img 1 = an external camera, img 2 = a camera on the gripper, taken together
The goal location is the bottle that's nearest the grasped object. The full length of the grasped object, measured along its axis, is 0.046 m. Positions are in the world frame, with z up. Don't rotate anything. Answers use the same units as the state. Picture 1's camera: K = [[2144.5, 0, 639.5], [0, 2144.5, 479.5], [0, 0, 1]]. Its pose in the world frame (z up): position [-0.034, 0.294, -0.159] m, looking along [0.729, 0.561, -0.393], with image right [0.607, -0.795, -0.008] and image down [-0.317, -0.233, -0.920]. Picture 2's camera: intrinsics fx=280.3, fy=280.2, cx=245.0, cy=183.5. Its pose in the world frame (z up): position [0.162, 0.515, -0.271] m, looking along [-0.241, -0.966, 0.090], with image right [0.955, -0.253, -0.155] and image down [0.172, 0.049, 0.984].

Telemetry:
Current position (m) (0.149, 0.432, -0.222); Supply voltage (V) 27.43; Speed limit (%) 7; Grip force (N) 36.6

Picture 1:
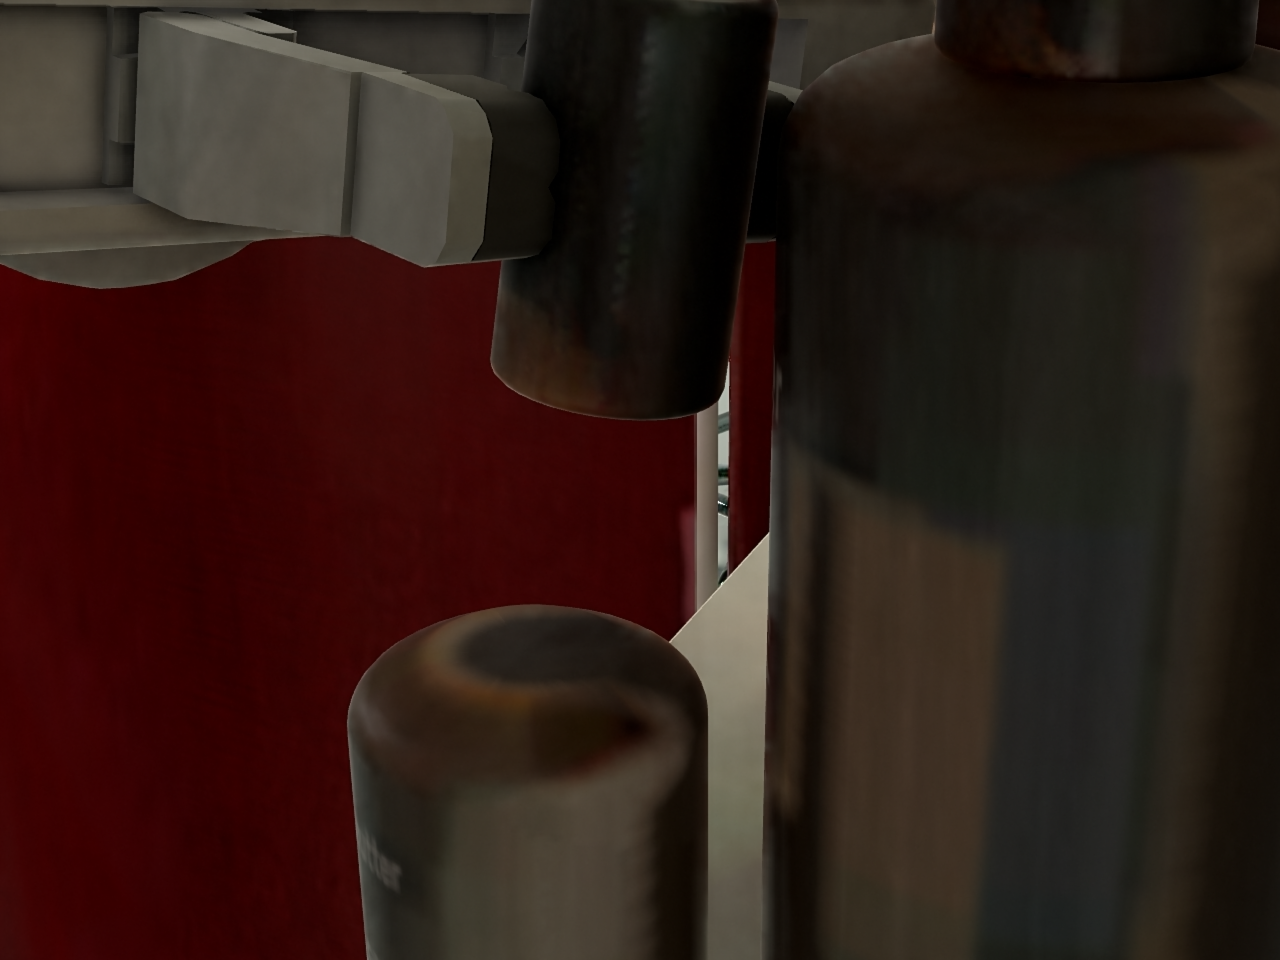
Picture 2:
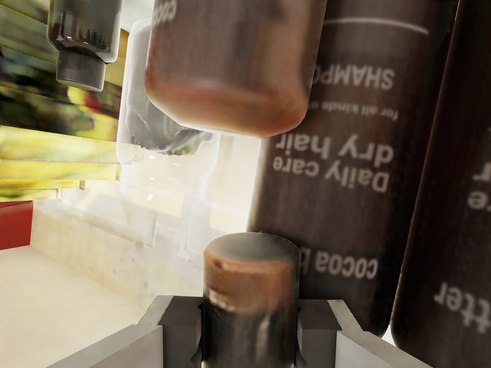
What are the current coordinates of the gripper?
(0.149, 0.432, -0.222)
